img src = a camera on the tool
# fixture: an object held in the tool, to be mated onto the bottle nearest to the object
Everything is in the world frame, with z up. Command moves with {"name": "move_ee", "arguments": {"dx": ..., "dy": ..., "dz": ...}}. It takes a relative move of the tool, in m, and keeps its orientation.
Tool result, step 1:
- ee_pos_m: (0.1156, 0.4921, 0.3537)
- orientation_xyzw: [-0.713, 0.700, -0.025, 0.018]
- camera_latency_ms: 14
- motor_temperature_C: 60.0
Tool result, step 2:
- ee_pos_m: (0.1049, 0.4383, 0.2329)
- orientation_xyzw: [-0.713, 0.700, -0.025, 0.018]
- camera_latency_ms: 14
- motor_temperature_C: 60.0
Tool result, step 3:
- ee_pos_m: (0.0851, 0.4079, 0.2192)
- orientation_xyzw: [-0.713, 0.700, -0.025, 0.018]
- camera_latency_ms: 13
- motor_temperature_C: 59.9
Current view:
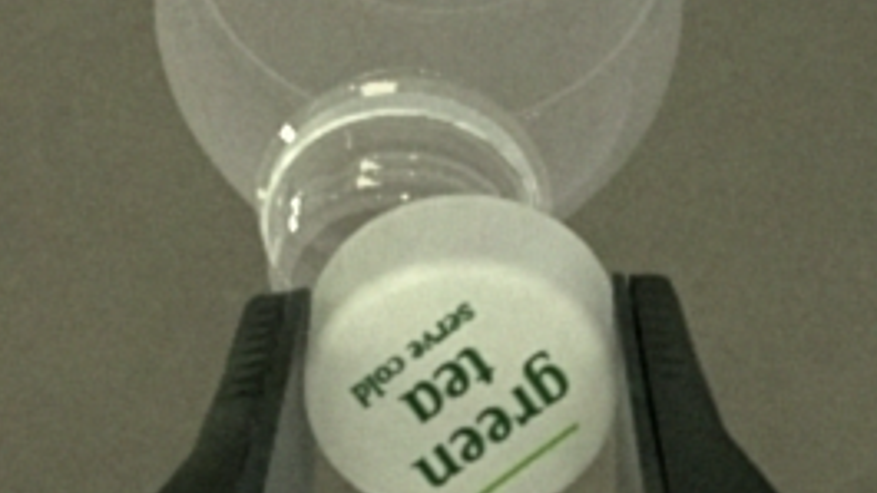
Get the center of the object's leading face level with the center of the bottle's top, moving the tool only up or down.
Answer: {"name": "move_ee", "arguments": {"dx": 0.0000, "dy": 0.0000, "dz": -0.0088}}
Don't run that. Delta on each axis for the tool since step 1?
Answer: (-0.0305, -0.0842, -0.1345)
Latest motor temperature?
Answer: 59.9 C
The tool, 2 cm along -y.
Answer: {"name": "move_ee", "arguments": {"dx": 0.0000, "dy": -0.0200, "dz": 0.0000}}
